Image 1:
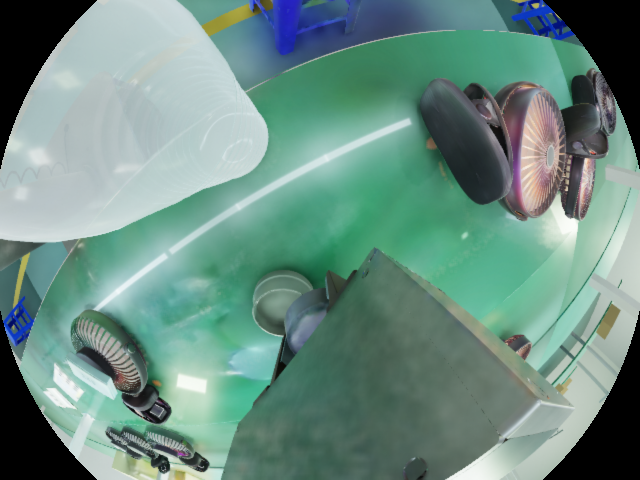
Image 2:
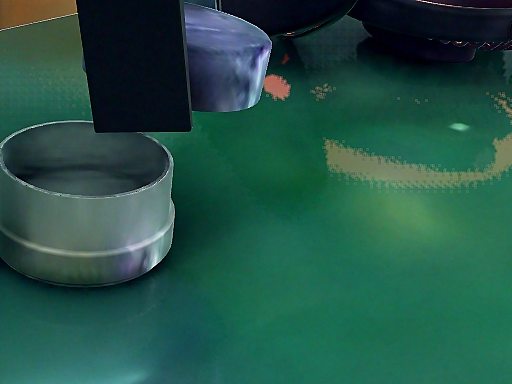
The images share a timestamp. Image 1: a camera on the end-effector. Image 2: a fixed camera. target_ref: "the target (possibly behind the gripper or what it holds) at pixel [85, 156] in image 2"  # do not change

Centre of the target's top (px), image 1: (283, 314)
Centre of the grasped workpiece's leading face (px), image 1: (322, 319)
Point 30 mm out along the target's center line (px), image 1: (283, 336)
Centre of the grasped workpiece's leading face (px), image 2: (172, 77)
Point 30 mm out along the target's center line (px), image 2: (89, 72)
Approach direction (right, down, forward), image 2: [-0.13, 0.87, 0.47]
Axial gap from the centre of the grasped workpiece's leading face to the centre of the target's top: 22.4 mm
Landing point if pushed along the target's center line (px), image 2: (167, 136)
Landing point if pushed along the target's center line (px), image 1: (319, 304)

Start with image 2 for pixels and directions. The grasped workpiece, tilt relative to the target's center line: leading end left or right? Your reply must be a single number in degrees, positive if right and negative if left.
-5.5

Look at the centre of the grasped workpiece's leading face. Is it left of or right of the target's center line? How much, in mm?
27.1 mm right

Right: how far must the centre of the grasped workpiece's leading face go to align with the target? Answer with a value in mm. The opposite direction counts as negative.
-27.1

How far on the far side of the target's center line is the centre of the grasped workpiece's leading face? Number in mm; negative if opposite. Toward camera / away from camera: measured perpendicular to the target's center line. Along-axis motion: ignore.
+20.5

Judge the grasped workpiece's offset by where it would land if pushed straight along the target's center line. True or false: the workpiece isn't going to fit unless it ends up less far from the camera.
True

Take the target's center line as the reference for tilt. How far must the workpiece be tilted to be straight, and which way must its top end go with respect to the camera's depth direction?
3.7 degrees, top end toward the camera

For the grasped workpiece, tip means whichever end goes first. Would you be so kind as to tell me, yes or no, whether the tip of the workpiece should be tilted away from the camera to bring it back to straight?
Yes
